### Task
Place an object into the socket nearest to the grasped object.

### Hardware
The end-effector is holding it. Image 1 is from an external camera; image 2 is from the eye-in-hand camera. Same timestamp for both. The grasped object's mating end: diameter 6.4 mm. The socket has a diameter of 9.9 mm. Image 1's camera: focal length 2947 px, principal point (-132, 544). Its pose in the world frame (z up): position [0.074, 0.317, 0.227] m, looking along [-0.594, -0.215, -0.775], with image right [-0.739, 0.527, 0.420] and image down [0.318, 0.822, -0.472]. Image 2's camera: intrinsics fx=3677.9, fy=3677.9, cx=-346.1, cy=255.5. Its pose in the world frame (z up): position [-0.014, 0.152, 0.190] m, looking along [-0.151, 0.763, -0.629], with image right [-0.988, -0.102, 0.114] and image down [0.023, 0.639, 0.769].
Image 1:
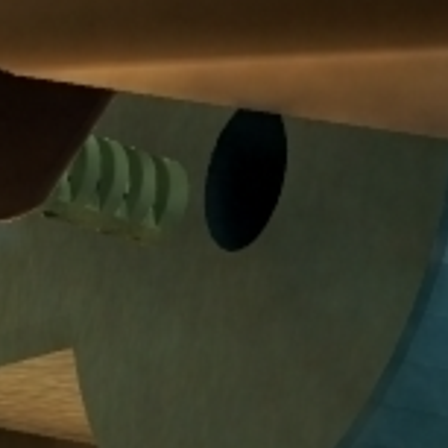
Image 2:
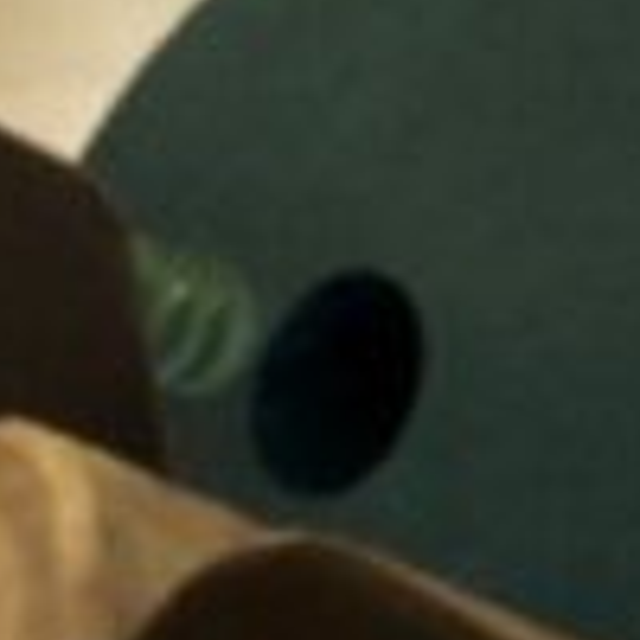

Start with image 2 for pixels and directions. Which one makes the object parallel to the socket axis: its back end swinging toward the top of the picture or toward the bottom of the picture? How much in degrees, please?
up, 5°

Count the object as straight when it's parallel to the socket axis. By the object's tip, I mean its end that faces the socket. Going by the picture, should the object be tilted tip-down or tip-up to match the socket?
tip-down
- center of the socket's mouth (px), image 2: (335, 383)
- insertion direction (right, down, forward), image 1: [0.90, 0.14, 0.41]

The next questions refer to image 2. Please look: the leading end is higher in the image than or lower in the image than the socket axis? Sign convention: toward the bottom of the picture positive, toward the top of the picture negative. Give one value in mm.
-0.1
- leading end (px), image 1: (162, 203)
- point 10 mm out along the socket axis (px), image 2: (159, 313)
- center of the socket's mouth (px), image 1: (244, 175)
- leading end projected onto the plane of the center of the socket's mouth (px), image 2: (293, 362)

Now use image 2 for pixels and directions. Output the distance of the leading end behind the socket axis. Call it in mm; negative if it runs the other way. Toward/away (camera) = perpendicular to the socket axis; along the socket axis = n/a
2.9

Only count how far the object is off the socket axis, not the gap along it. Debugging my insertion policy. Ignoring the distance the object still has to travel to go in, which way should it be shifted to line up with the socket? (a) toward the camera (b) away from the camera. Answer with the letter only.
a
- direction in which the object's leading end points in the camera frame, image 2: [0.79, 0.20, 0.58]
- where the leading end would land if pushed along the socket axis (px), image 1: (230, 218)
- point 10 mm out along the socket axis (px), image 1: (109, 145)
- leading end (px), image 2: (206, 327)
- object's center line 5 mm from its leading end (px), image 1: (99, 184)

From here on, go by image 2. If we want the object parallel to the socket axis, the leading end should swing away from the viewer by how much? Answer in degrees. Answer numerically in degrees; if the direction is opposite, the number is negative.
-5

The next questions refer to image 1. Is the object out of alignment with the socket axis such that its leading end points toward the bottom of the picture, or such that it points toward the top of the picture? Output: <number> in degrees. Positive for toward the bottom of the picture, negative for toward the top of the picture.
4

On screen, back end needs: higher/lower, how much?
Lower, 4°
